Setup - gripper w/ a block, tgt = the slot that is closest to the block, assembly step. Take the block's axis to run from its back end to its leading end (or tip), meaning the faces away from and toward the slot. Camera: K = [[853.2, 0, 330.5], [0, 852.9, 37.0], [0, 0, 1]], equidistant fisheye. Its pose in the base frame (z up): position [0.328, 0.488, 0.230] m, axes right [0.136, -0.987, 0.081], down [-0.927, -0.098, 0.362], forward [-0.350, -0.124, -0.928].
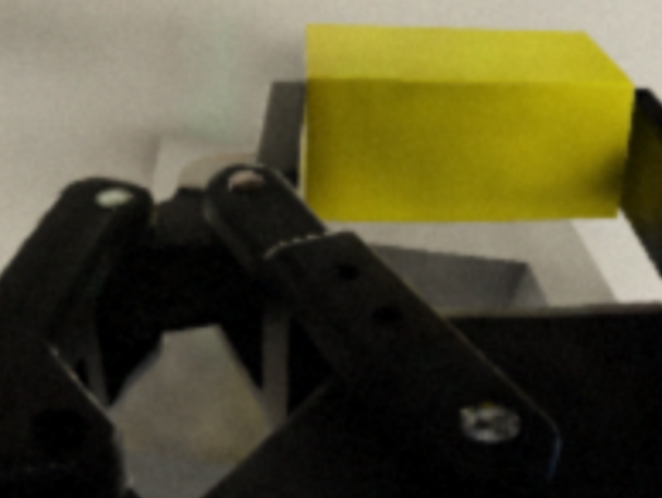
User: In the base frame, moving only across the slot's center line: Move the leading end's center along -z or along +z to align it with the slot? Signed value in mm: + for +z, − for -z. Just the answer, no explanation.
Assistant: 0.0

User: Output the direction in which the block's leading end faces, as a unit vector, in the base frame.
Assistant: [-0.99, -0.10, 0.03]

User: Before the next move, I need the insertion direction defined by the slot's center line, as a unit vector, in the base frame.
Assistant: [-1.00, 0.09, 0.00]

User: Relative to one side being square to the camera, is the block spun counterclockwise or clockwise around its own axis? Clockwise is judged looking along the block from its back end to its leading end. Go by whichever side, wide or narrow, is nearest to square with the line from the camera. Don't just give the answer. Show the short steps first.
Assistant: Across its leading end, its midline runs from (302, 184) to (597, 186)
Square to the camera, that would run from (306, 169) to (602, 201)
So it's rolled about 12° counterclockwise
So: Counterclockwise

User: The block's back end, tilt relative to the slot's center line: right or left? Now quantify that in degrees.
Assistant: Left, 11°

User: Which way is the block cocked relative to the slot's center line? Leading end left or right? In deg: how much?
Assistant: Right, 11°

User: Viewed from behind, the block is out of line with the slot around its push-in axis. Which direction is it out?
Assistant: Clockwise

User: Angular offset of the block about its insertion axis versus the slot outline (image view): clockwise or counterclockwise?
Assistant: clockwise

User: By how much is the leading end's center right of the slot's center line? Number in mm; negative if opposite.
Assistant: +0.1

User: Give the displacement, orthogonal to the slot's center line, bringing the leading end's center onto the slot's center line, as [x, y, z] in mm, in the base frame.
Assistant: [0.0, 0.1, 0.0]
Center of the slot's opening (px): (418, 288)
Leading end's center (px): (454, 186)
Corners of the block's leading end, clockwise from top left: (303, 151), (578, 154), (618, 222), (302, 222)
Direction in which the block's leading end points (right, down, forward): [-0.04, 0.94, 0.33]
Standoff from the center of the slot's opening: 26.2 mm
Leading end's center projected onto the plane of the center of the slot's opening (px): (419, 288)
